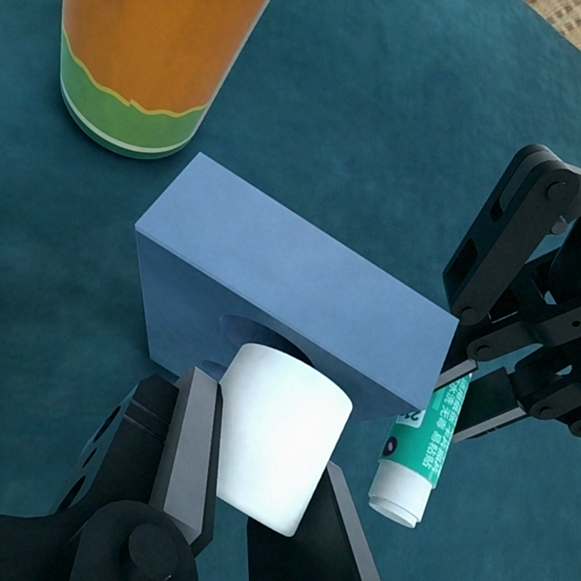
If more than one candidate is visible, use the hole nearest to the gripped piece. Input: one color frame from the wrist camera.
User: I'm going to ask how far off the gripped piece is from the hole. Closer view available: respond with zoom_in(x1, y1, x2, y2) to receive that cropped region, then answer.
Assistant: zoom_in(140, 210, 500, 570)
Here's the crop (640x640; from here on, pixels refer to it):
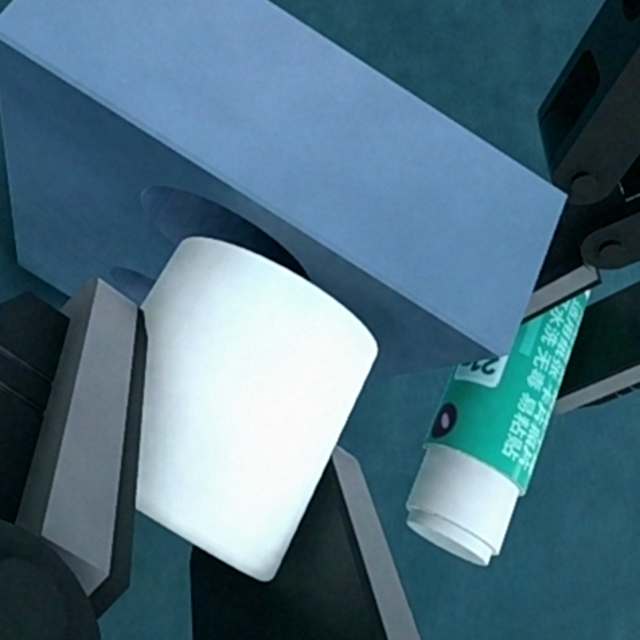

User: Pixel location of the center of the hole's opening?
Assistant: [224, 245]

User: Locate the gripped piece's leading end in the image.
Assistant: [275, 299]

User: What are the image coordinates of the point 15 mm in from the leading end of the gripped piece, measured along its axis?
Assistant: [208, 423]

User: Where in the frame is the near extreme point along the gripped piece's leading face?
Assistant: [297, 274]

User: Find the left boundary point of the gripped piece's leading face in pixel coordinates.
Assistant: [180, 244]

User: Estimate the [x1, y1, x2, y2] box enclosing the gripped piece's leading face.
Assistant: [180, 236, 377, 358]

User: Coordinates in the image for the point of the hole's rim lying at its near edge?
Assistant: [237, 213]

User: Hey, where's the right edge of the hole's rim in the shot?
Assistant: [309, 295]

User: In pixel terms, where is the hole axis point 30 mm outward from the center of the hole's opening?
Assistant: [96, 461]

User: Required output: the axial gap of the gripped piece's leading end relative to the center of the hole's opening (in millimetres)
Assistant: 6.5

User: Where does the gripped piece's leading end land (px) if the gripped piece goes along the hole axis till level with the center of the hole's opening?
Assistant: [301, 251]

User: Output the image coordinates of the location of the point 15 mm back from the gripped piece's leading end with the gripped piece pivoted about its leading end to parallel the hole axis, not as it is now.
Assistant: [209, 423]

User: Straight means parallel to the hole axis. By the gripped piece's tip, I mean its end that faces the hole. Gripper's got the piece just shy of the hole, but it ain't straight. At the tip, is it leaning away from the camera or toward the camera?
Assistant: Toward

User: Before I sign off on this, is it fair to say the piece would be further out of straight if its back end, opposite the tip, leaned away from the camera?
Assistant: Yes

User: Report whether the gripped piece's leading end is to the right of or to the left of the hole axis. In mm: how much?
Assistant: 8.7 mm right

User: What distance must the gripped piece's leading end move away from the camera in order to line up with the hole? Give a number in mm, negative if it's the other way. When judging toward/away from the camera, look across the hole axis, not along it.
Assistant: 12.7

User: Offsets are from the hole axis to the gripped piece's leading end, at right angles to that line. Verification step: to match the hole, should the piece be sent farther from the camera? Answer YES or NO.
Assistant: YES

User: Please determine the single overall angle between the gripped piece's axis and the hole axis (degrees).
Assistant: 2
